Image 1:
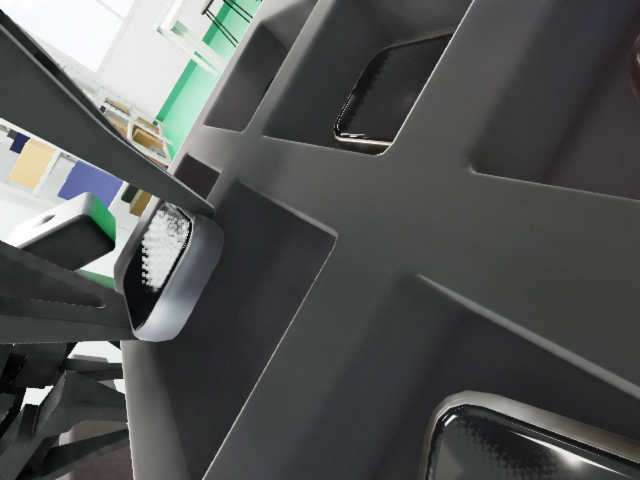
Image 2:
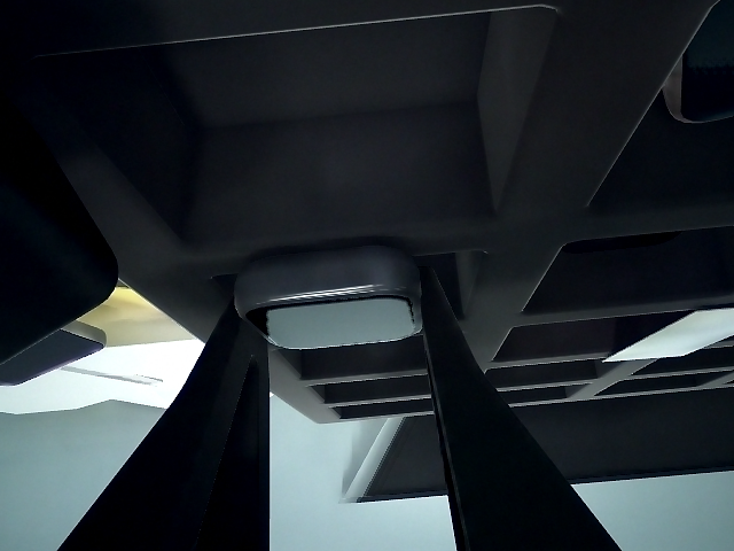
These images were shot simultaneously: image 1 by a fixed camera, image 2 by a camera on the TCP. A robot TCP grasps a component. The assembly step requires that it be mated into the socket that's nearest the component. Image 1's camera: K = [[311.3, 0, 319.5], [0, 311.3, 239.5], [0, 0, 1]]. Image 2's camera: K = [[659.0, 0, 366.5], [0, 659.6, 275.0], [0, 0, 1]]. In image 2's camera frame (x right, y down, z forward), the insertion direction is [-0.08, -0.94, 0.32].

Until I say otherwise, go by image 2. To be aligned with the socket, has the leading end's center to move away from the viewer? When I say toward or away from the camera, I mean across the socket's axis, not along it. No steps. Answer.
Yes

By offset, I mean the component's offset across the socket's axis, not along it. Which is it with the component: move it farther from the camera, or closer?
Move it farther from the camera, 25 mm.

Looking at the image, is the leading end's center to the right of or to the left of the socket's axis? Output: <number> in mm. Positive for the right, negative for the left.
-5

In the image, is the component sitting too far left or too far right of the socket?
Left

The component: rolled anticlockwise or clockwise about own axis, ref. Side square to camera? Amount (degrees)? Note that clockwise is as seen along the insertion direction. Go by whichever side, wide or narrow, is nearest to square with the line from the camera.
Anticlockwise, 7 deg
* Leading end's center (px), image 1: [187, 268]
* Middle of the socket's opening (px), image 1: [217, 296]
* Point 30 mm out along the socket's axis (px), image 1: [88, 259]
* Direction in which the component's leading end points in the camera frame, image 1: [0.67, 0.36, 0.65]
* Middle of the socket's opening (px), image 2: [356, 302]
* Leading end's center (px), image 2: [334, 276]
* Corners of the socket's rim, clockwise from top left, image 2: [205, 277], [488, 250], [465, 320], [262, 339]
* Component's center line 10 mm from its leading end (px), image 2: [337, 320]
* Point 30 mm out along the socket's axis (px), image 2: [365, 421]
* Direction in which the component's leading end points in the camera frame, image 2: [-0.07, -0.95, 0.31]
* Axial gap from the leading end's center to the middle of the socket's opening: 1 mm
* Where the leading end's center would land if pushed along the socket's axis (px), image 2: [334, 272]
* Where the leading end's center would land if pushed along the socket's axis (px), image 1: [190, 268]
